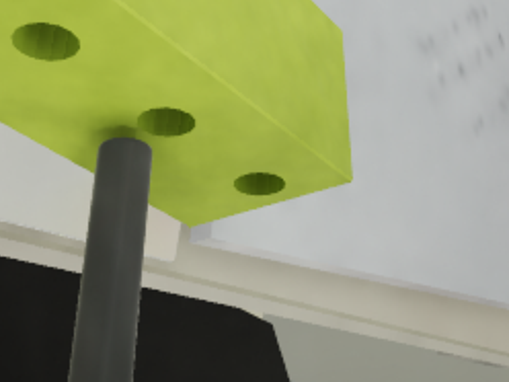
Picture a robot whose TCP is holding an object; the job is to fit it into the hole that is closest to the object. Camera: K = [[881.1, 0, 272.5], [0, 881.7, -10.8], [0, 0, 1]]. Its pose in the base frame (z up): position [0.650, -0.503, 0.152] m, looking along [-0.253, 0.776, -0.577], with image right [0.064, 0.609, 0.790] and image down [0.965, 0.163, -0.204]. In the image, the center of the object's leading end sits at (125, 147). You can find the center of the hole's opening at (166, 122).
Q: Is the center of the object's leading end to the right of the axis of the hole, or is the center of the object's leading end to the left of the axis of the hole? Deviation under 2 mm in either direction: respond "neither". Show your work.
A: Leading end at (125, 147), hole at (166, 122)
Gap along the axis ≈ 2.9 mm
Pushed straight in, it lands at (127, 131)
Its miss has a component of 37.9 px to the left
Scale that way ≈ 5.99 px/mm
Offset = 37.9 / 5.99 = 6.3 mm
Answer: left
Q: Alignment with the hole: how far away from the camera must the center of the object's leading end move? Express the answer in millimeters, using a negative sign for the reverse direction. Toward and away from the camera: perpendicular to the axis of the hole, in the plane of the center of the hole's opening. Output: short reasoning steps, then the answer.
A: Leading end at (125, 147), hole at (166, 122)
Gap along the axis ≈ 2.9 mm
Pushed straight in, it lands at (127, 131)
Its miss has a component of 12.0 px further from the camera
Scale that way ≈ 2.91 px/mm
Offset = 12.0 / 2.91 = 4.1 mm
Answer: -4.1
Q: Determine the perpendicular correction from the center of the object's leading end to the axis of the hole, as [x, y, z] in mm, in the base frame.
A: [-0.8, 2.0, 7.2]
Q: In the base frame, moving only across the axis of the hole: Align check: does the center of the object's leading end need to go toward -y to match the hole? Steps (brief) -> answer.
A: Move to the right ≈ 6.3 mm, along [0.12, 0.72, 0.69]
Move further from the camera ≈ -4.1 mm, along [0.38, 0.61, -0.70]
y: 6.3 × 0.72 + -4.1 × 0.61 = 2.0 mm
Answer: no
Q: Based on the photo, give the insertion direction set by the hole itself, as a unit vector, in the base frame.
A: [-0.92, 0.34, -0.20]
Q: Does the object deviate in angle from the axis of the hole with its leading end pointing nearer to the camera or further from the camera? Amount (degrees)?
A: nearer, 2°
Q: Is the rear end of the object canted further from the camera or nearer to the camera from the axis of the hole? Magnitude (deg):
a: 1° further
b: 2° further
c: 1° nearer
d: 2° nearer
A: b
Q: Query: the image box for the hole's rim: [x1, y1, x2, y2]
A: [137, 107, 195, 136]
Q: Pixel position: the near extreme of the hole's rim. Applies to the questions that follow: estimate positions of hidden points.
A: (168, 107)
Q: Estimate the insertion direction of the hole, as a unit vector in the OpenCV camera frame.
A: [-0.01, -0.79, 0.61]
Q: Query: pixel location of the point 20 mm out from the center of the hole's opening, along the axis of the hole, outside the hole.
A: (158, 237)
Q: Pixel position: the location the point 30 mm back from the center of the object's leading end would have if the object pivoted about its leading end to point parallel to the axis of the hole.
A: (107, 331)
